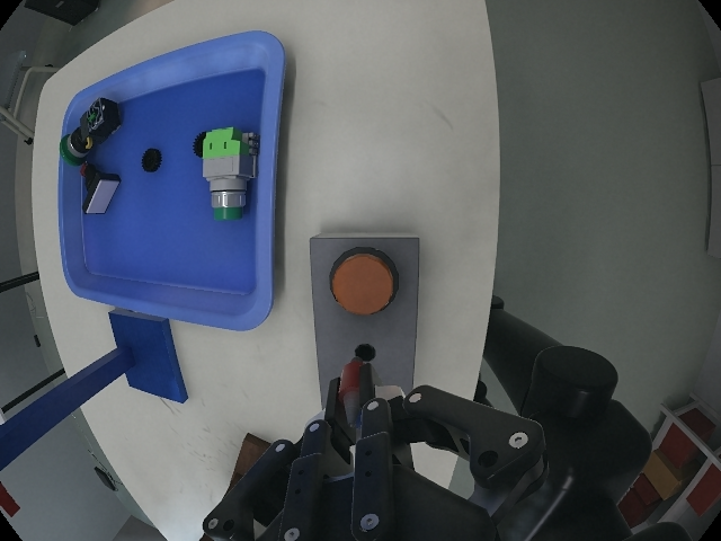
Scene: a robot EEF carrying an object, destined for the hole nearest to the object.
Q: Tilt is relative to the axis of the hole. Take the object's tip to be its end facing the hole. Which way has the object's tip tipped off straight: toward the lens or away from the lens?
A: Away from the lens, by 3°.

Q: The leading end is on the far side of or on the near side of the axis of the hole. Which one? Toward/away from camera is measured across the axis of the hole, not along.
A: Near side

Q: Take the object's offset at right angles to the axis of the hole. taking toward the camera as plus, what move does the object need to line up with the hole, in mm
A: -2.4 mm

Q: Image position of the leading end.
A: (357,359)

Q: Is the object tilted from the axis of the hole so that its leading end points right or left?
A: Left

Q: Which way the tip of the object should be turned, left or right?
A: It should be turned to the right.

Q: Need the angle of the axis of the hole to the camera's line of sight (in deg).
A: 29°

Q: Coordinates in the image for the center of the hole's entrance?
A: (365,353)

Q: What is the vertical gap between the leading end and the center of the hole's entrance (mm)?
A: 14.9 mm

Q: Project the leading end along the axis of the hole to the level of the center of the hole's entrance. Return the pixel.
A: (359,349)
